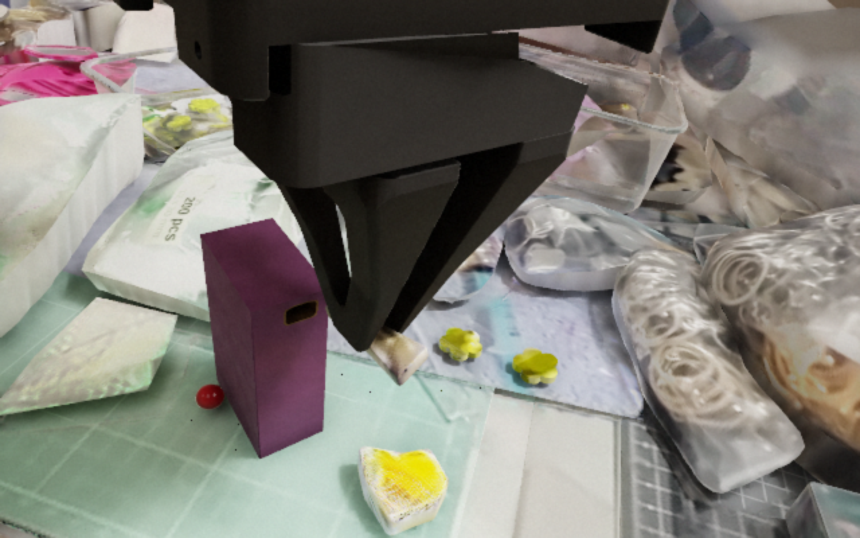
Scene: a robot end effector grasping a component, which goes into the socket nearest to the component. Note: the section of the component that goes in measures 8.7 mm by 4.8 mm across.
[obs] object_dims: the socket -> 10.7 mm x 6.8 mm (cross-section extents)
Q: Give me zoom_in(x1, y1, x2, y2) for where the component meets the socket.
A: zoom_in(240, 270, 390, 420)
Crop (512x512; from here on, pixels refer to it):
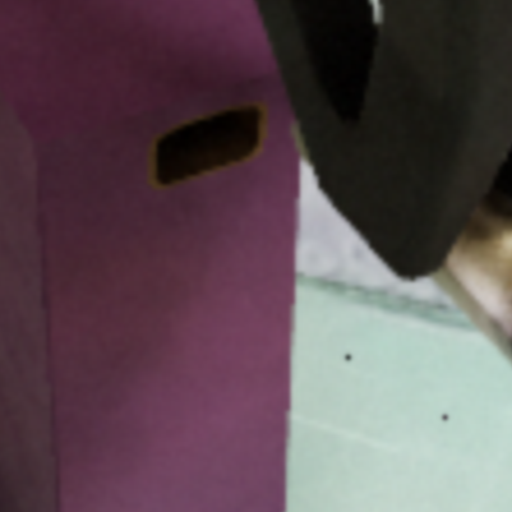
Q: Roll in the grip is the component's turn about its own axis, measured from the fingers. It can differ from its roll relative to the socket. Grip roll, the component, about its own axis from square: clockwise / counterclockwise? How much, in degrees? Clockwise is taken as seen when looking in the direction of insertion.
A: Counterclockwise, 14°
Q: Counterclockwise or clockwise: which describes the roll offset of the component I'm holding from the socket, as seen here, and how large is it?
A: Counterclockwise, 13°.
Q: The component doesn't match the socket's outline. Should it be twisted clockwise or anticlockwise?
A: clockwise
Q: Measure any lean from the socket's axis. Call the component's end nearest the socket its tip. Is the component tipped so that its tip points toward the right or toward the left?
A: Its tip points toward the left.
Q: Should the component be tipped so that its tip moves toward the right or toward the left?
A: Its tip should move toward the right.
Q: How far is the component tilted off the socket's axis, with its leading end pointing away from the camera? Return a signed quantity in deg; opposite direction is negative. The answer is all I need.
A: 9
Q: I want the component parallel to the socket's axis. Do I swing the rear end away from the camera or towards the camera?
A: Away
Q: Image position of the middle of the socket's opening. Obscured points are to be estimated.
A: (208,144)
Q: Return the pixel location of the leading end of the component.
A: (313,123)
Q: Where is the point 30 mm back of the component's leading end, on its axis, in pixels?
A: (504,265)
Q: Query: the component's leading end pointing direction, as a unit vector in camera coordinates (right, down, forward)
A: [-0.64, -0.35, 0.68]
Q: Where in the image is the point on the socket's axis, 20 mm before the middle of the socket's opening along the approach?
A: (309,280)
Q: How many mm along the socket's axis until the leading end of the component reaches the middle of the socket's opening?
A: 4.9 mm
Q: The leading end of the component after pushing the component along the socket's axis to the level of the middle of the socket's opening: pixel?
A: (289,92)
